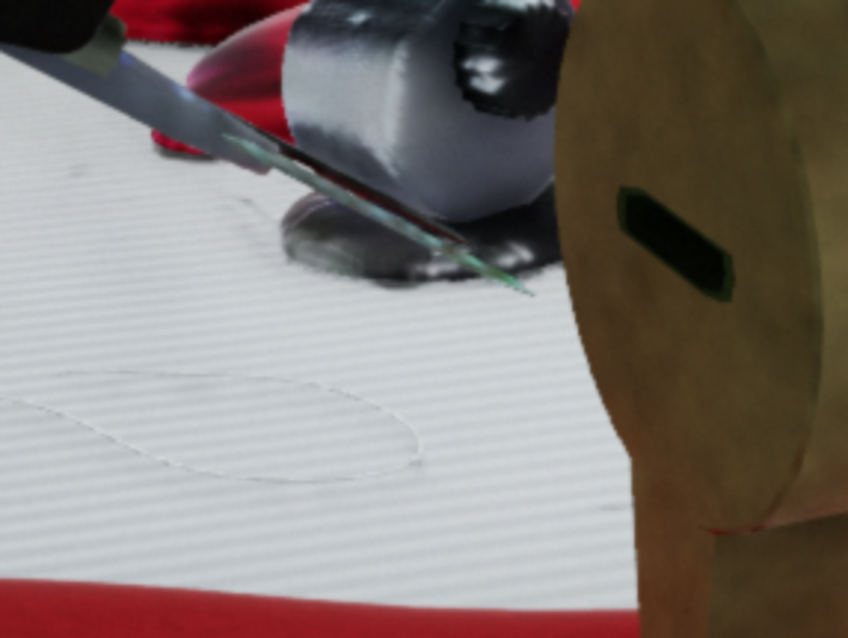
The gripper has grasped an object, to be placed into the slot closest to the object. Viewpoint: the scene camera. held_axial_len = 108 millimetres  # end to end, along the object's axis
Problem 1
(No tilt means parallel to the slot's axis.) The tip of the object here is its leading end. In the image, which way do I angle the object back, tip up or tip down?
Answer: Tip up
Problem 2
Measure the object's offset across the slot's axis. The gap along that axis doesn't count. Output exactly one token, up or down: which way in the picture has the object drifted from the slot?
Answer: down
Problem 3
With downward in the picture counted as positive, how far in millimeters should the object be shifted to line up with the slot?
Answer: -1 mm
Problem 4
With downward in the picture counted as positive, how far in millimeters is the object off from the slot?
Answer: +1 mm
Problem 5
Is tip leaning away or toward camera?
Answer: away
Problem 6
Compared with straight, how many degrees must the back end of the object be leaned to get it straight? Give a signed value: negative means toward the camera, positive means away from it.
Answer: +16°
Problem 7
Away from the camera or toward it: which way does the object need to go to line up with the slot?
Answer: away
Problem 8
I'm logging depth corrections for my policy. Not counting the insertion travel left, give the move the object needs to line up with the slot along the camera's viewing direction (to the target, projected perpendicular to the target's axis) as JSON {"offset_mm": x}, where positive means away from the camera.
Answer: {"offset_mm": 7}
